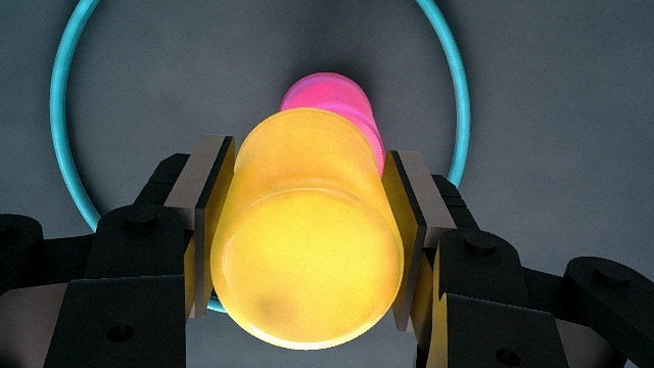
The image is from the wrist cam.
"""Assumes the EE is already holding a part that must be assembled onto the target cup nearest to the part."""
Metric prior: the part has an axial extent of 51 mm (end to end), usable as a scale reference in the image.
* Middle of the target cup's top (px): [332, 163]
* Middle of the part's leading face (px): [306, 177]
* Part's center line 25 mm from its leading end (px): [306, 214]
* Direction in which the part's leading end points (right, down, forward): [-0.04, -0.33, 0.94]
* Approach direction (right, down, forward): [-0.03, -0.32, 0.95]
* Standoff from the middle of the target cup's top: 1 mm
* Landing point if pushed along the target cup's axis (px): [306, 176]
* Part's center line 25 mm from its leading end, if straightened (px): [306, 213]
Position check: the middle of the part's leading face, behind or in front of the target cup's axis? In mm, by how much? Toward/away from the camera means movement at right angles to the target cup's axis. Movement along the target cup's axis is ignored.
3 mm behind
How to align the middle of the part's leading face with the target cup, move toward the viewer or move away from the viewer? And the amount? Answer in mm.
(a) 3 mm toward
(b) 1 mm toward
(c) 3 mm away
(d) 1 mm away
a
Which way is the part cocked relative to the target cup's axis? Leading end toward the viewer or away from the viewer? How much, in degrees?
0.4° toward
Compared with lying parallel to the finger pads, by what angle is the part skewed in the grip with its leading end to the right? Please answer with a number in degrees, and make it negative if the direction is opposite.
-0.3
